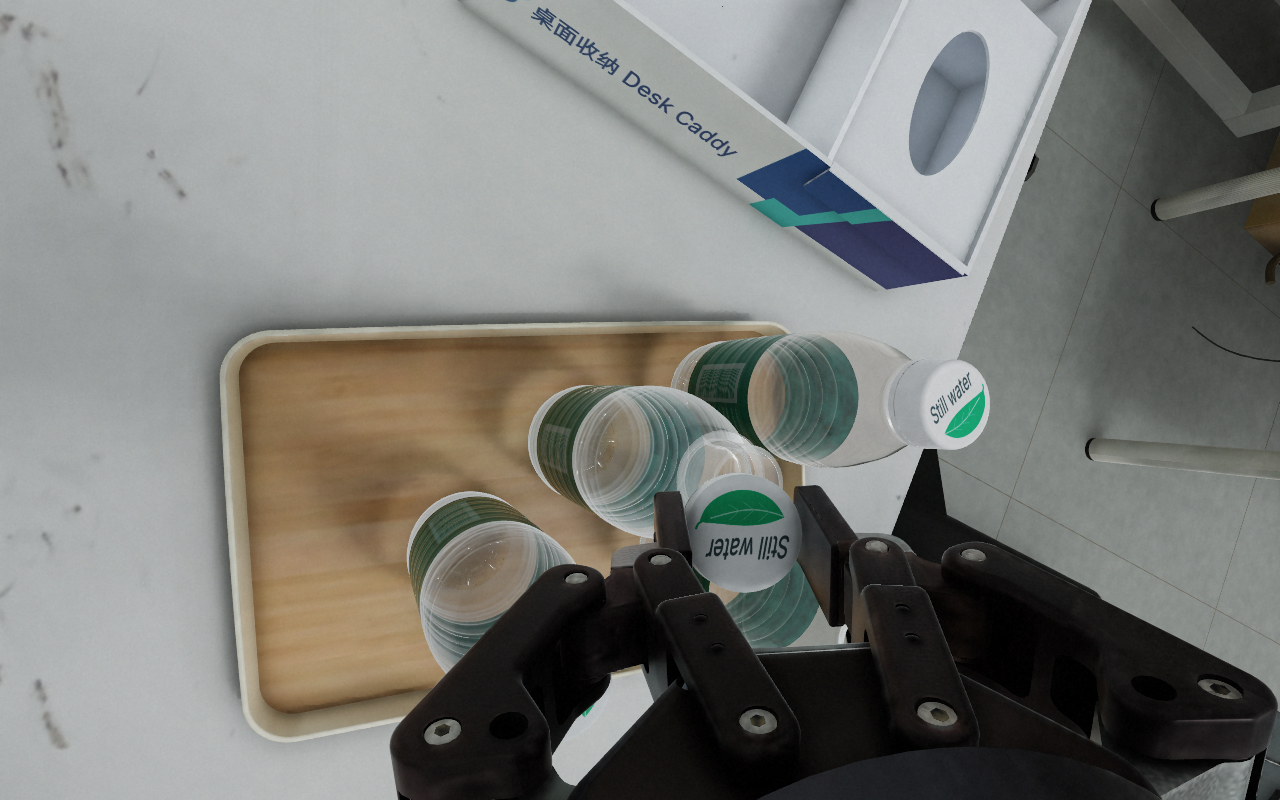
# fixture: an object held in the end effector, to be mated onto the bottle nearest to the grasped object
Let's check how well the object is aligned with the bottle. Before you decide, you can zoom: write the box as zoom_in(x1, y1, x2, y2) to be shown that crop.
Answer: zoom_in(560, 330, 860, 630)
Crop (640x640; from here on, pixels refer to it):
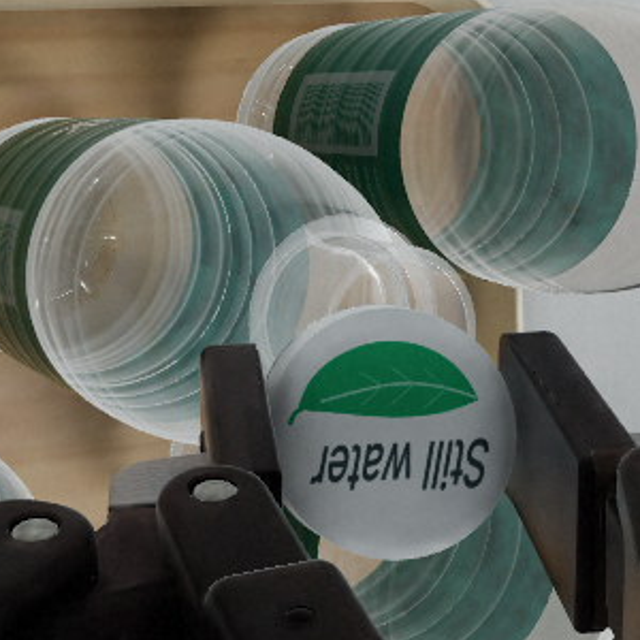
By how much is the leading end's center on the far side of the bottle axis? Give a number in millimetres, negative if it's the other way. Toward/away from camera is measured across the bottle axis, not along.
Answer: -6
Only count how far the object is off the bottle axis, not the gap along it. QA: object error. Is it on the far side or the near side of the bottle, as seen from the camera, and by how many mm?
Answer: Near side, 6 mm
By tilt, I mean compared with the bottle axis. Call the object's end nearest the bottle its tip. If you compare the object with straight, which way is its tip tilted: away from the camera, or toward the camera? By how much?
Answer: Away from the camera, 23 degrees
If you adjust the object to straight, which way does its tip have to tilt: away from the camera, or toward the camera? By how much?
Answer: Toward the camera, 23 degrees
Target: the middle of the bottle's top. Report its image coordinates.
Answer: (400, 333)
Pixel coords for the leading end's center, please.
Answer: (376, 425)
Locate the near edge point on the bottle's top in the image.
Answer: (325, 307)
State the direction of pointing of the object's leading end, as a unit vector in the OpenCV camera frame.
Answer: [0.00, 0.12, 0.99]
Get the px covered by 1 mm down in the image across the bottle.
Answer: 7.0
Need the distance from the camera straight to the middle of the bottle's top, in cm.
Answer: 22.7 cm
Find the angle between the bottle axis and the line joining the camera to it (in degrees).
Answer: 31
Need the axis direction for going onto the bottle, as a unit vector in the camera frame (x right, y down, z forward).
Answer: [-0.36, -0.03, 0.93]
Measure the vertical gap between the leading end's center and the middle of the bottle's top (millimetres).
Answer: 11
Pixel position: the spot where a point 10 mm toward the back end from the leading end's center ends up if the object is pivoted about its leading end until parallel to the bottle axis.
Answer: (414, 440)
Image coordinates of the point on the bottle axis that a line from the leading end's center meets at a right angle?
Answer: (441, 344)
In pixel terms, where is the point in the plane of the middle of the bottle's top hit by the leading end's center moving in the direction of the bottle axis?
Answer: (338, 411)
